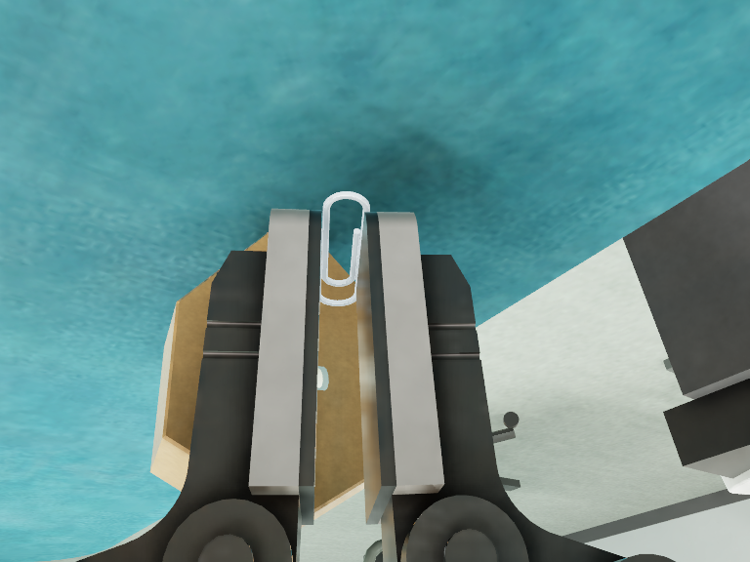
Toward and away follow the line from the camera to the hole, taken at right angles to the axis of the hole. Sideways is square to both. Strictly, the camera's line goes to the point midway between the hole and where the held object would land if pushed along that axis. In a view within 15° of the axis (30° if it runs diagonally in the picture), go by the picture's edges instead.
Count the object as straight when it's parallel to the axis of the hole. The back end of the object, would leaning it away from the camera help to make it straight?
Yes

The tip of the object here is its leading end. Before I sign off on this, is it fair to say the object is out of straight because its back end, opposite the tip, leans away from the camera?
No

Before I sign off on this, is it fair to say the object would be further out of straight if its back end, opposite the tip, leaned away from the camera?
No

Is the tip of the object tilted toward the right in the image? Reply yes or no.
yes

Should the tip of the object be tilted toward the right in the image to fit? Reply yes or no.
no

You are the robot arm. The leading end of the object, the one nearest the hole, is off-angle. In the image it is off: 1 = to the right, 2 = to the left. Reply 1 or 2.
1

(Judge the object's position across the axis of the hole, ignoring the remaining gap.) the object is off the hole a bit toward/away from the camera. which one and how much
away, 1.7 mm

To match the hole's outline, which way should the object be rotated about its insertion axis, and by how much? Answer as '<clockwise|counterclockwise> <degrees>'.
counterclockwise 4

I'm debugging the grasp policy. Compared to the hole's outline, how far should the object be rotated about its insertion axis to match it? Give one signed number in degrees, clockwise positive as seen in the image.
-4°
